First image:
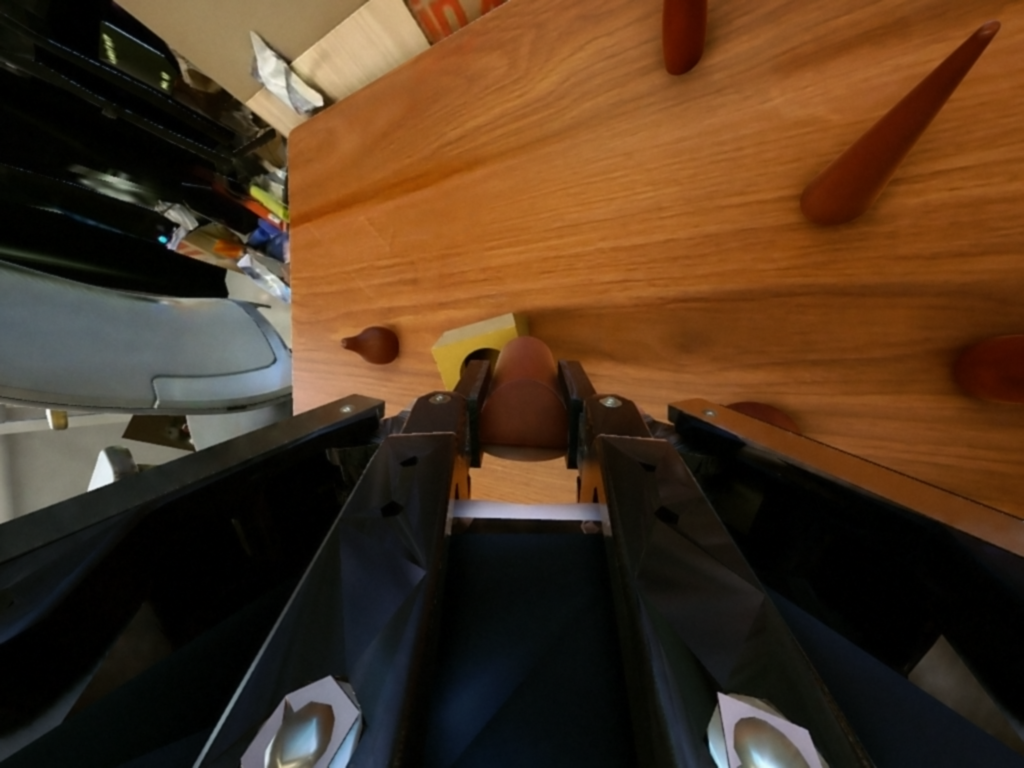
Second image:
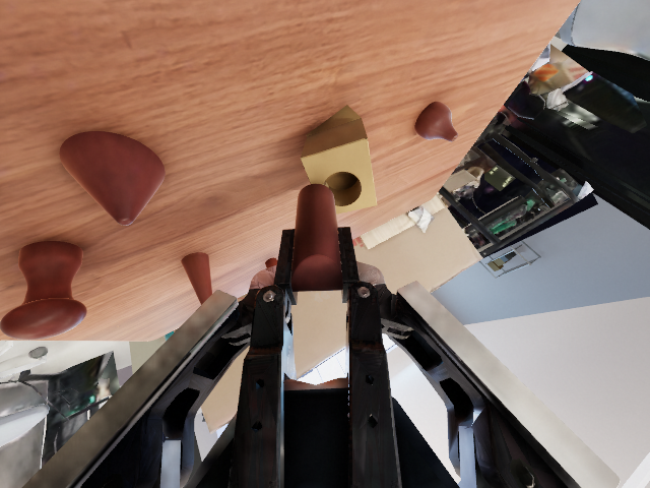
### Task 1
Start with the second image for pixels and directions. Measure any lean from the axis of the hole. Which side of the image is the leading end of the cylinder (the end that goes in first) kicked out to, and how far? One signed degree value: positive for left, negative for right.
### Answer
5°

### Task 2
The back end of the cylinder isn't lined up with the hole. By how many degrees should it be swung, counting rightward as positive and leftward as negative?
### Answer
-5°

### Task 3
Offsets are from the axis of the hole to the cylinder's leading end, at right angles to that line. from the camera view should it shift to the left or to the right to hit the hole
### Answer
to the right

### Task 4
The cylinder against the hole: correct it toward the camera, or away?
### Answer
toward the camera

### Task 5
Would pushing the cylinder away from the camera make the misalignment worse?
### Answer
Yes
